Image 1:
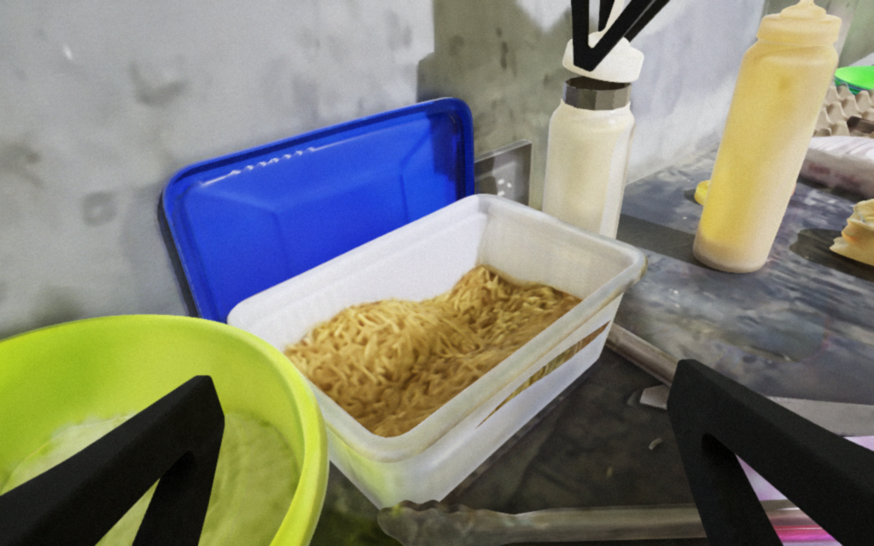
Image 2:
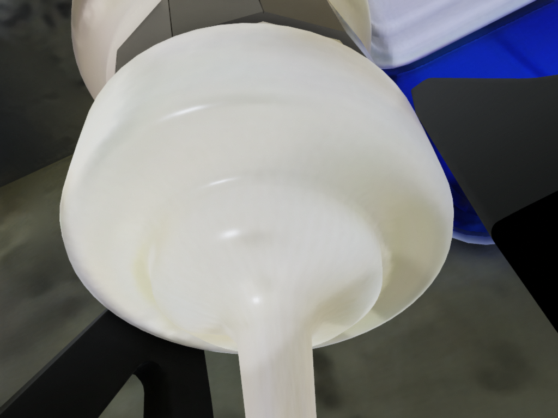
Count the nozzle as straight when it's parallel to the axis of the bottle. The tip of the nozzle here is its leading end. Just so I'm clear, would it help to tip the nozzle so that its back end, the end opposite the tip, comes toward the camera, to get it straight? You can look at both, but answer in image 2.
No

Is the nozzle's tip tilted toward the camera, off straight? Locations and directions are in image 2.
No.

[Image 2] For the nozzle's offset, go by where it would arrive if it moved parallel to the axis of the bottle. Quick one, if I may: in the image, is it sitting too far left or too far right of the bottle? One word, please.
left

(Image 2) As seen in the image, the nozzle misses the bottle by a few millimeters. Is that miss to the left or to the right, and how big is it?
To the left, 0.7 mm

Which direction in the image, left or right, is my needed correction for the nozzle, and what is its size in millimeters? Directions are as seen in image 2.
Right, 0.7 mm

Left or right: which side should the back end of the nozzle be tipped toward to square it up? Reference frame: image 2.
Right

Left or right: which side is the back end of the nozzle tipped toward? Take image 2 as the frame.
Left
